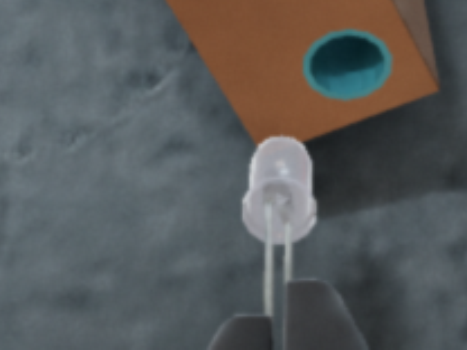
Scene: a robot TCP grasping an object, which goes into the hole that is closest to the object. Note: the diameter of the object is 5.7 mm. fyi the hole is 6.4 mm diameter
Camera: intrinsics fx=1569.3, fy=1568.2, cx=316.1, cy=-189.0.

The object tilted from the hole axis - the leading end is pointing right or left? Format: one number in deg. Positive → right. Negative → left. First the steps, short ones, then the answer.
Leading end at (282, 150)
20 mm back along its center line: (274, 315)
If it were straight, that would be at (291, 344)
The difference has a component of 14.4 px left
At about 14.29 px/mm, that's 14.4 / 14.29 = 1.0 mm
Its back end leans asin(1.0 / 20) = 3° that way, so its leading end points right
Answer: 3

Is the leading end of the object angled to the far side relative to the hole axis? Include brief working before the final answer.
Leading end at (282, 150)
20 mm back along its center line: (274, 315)
If it were straight, that would be at (291, 344)
The difference has a component of 28.0 px to the near side
At about 10.0 px/mm, that's 28.0 / 10.0 = 2.8 mm
Its back end leans asin(2.8 / 20) = 8° that way, so its leading end points to the far side
Answer: Yes

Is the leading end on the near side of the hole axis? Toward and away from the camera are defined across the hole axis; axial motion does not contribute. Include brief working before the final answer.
Leading end at (282, 150), hole at (347, 65)
Gap along the axis ≈ 7.1 mm
Pushed straight in, it lands at (279, 93)
Its miss has a component of 22.3 px to the far side
Scale that way ≈ 9.17 px/mm
Offset = 22.3 / 9.17 = 2.4 mm
Answer: No

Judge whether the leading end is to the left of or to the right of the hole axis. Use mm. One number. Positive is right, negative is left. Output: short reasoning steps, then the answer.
Leading end at (282, 150), hole at (347, 65)
Gap along the axis ≈ 7.1 mm
Pushed straight in, it lands at (279, 93)
Its miss has a component of 70.1 px left
Scale that way ≈ 11.77 px/mm
Offset = 70.1 / 11.77 = 6.0 mm
Answer: -6.0

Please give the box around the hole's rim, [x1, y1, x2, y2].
[310, 35, 384, 94]

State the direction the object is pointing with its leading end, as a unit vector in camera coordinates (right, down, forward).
[0.01, -0.38, 0.93]

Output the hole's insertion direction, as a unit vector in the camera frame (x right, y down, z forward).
[-0.05, -0.50, 0.86]
